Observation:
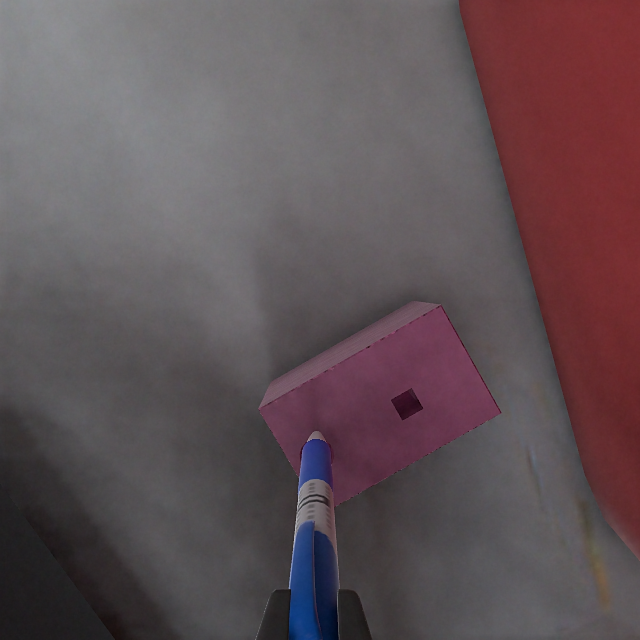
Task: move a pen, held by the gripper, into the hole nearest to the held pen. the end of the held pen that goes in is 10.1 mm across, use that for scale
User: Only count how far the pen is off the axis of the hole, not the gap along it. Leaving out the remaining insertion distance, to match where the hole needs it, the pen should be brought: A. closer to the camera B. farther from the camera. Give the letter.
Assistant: B
